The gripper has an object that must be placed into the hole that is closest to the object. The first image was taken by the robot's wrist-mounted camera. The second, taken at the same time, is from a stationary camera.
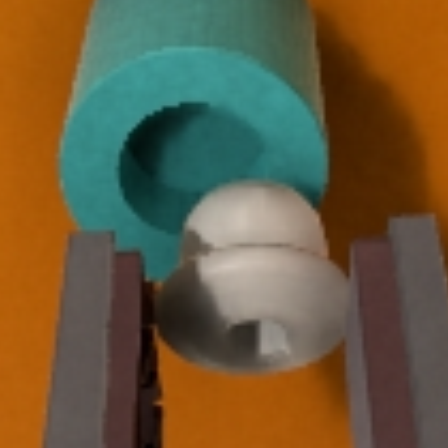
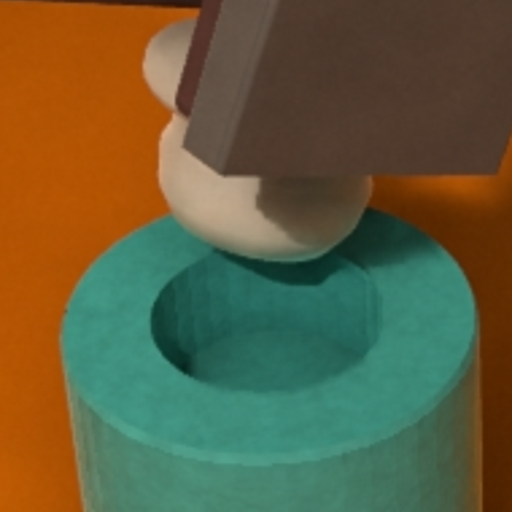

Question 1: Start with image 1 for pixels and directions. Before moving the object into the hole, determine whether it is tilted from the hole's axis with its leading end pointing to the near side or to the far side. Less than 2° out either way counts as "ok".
near side
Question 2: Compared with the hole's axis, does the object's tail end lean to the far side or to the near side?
far side
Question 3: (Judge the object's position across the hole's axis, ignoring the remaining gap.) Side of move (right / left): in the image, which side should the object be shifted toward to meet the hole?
Left
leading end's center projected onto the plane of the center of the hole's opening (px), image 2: [253, 255]
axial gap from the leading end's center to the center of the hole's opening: 2.4 mm
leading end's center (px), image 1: [251, 212]
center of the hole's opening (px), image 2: [266, 314]
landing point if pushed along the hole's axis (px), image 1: [251, 195]
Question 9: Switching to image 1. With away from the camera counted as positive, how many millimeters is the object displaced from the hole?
2.5 mm
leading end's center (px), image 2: [251, 223]
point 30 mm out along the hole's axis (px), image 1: [178, 432]
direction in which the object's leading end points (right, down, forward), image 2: [-0.19, 0.91, 0.36]
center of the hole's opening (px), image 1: [193, 171]
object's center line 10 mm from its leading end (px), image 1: [255, 319]
